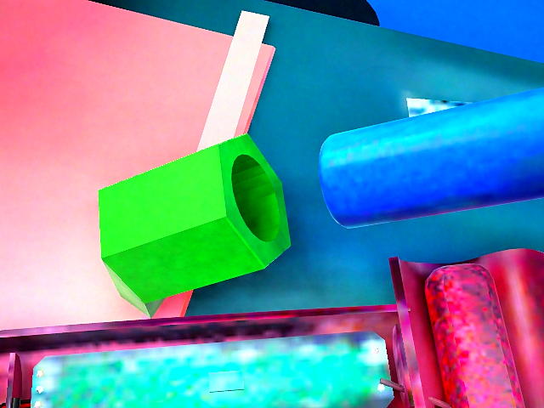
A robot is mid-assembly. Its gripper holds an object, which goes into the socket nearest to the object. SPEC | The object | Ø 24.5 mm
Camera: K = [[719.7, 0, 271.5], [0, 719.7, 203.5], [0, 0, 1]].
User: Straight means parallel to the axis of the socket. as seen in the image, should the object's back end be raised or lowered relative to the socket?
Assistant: it should be raised.

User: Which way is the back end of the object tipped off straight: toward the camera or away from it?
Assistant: The back end is tipped toward the camera.

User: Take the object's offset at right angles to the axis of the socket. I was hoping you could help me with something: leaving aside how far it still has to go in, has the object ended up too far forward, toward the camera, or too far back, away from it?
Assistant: forward

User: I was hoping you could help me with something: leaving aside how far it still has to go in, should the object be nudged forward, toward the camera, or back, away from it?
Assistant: back

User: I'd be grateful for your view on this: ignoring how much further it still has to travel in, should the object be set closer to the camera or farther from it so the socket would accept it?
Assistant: farther

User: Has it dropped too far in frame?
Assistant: Yes

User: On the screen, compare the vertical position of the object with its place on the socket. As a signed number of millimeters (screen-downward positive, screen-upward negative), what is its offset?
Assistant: +2.9 mm

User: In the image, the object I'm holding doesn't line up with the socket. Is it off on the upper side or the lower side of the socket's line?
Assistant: lower
